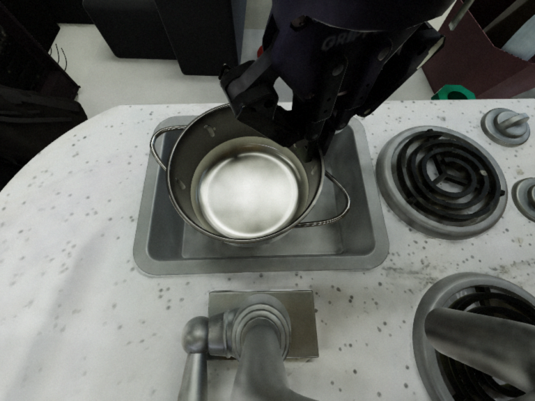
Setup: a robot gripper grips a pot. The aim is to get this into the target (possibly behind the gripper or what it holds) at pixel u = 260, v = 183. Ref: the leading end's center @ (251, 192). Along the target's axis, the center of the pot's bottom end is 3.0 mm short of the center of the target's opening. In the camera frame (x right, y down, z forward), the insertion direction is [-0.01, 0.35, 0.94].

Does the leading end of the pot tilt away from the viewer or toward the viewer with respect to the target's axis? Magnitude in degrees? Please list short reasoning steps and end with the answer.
Leading end at (251, 192)
50 mm back along its center line: (247, 170)
If it were straight, that would be at (247, 170)
The difference has a component of 0.3 px toward the viewer
At about 1.04 px/mm, that's 0.3 / 1.04 = 0.3 mm
Its top leans asin(0.3 / 50) = 0° that way
Answer: 0 degrees
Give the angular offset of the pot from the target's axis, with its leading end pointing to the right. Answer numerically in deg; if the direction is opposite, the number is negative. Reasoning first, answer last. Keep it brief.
Leading end at (251, 192)
50 mm back along its center line: (247, 170)
If it were straight, that would be at (247, 170)
The difference has a component of 0.5 px to the left
At about 1.17 px/mm, that's 0.5 / 1.17 = 0.4 mm
Its top leans asin(0.4 / 50) = 0° that way
Answer: 0
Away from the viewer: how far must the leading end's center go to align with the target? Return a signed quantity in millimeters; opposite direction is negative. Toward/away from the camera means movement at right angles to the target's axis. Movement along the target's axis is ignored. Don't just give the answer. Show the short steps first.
Leading end at (251, 192), target at (260, 183)
Gap along the axis ≈ 3.0 mm
Pushed straight in, it lands at (251, 193)
Its miss has a component of 8.8 px toward the viewer
Scale that way ≈ 0.85 px/mm
Offset = 8.8 / 0.85 = 10.4 mm
Answer: 10.4
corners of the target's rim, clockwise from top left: (165, 125), (352, 122), (377, 254), (144, 261)
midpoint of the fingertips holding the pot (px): (309, 150)
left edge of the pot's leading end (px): (201, 196)
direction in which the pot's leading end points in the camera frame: [0.00, 0.34, 0.94]
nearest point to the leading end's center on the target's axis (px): (260, 182)
